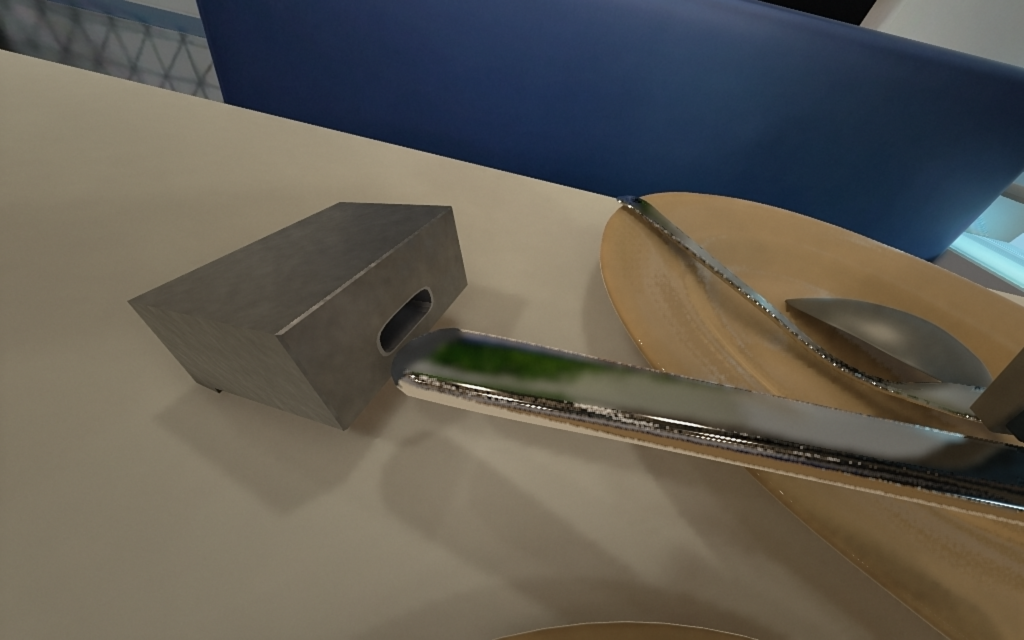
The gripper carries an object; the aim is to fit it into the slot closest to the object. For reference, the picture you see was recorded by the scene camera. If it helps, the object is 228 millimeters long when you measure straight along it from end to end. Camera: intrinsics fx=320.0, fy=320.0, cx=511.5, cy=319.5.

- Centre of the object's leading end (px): [405, 351]
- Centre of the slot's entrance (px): [408, 317]
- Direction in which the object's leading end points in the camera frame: [-0.93, -0.15, 0.33]
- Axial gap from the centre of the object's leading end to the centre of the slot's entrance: 8.1 mm
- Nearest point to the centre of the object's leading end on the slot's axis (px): [436, 322]
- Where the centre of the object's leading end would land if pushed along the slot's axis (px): [374, 345]

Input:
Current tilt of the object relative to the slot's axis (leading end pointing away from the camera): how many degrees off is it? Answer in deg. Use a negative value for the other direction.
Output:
+1

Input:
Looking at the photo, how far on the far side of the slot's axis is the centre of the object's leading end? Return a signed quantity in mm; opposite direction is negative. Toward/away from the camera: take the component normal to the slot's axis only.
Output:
-9.3

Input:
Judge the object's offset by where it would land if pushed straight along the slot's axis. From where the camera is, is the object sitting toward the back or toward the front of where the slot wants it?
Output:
front
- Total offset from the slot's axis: 12.0 mm
